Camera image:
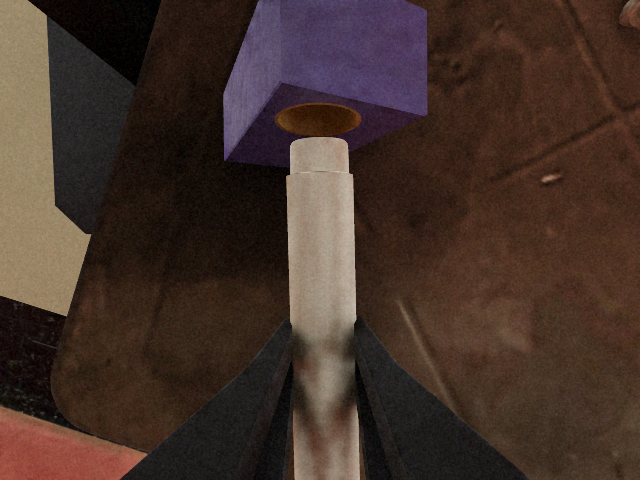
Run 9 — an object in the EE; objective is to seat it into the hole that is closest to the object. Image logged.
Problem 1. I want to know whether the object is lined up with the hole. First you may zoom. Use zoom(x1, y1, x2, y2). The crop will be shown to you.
zoom(190, 40, 560, 410)
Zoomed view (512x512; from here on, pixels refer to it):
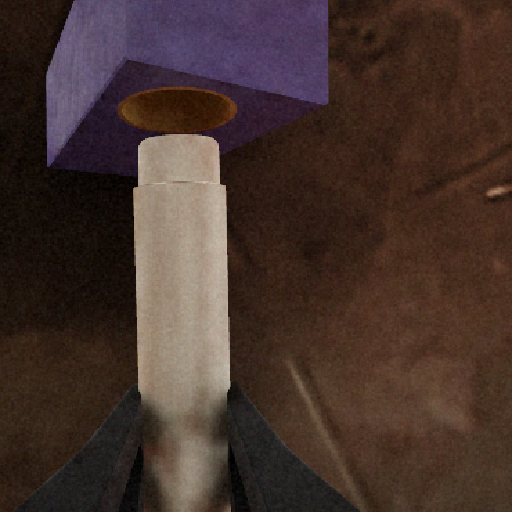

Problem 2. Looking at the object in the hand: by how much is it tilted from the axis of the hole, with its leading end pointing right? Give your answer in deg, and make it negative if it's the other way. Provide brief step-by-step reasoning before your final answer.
Leading end at (178, 143)
50 mm back along its center line: (183, 349)
If it were straight, that would be at (180, 353)
The difference has a component of 3.5 px right
At about 4.11 px/mm, that's 3.5 / 4.11 = 0.9 mm
Its rear end leans asin(0.9 / 50) = 1° that way, so its leading end points left
So: -1

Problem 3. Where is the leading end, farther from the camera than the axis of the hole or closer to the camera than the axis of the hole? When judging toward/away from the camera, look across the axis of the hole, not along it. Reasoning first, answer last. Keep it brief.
Leading end at (178, 143), hole at (177, 113)
Gap along the axis ≈ 10.5 mm
Pushed straight in, it lands at (178, 98)
Its miss has a component of 14.6 px closer to the camera
Scale that way ≈ 1.61 px/mm
Offset = 14.6 / 1.61 = 9.1 mm
So: Closer

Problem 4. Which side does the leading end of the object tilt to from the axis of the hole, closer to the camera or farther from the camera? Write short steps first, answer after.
If it were straight, the object would be seen about 73° from end-on
It's seen about 78° from end-on
Its rear end leans 78 - 73 = 5° farther from the camera, so its leading end points closer to the camera
So: Closer

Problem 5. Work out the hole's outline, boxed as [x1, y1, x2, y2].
[122, 89, 231, 131]

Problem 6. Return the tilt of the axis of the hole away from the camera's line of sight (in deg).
69 degrees
